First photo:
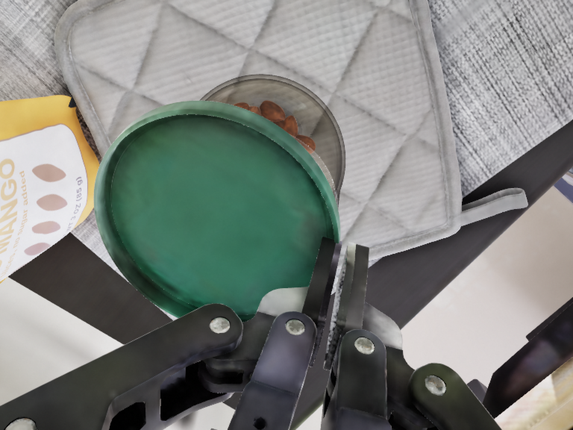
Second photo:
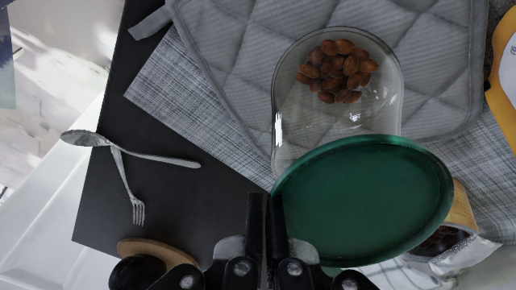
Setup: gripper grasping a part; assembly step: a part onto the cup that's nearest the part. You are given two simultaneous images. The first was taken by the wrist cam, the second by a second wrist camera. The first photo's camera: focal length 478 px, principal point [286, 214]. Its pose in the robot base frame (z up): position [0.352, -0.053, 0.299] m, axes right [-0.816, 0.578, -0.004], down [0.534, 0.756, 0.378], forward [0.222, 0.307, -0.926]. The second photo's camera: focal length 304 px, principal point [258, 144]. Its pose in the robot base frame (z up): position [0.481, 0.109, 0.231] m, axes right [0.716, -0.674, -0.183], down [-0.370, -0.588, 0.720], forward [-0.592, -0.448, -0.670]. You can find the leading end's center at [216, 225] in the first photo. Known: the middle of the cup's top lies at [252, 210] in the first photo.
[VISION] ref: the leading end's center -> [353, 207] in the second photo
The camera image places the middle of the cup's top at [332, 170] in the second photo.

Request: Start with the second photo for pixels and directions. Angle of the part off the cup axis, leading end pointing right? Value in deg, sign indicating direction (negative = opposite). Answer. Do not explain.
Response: -12.7
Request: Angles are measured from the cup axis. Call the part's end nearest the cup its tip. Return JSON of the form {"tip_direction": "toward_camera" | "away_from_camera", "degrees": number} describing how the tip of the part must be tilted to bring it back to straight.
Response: {"tip_direction": "toward_camera", "degrees": 8.3}
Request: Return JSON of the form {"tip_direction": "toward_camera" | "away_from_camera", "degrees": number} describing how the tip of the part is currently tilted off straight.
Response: {"tip_direction": "away_from_camera", "degrees": 8.3}
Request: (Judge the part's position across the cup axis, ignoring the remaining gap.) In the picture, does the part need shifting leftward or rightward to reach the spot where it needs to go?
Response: It needs shifting leftward.
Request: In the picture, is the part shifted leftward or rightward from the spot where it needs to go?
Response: It's shifted rightward.
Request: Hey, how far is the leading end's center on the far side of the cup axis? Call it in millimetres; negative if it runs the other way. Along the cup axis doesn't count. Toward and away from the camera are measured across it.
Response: 3.6
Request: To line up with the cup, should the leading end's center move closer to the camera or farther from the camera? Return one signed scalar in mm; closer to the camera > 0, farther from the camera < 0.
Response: 3.6
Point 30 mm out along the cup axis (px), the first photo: [246, 242]
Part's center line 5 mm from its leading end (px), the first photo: [211, 232]
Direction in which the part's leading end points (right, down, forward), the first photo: [0.21, -0.51, 0.83]
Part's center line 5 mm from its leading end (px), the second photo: [356, 215]
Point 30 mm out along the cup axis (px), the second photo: [330, 217]
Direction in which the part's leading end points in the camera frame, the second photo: [-0.01, -0.60, 0.80]
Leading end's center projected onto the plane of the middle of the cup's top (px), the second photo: [352, 174]
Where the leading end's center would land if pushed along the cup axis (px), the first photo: [224, 204]
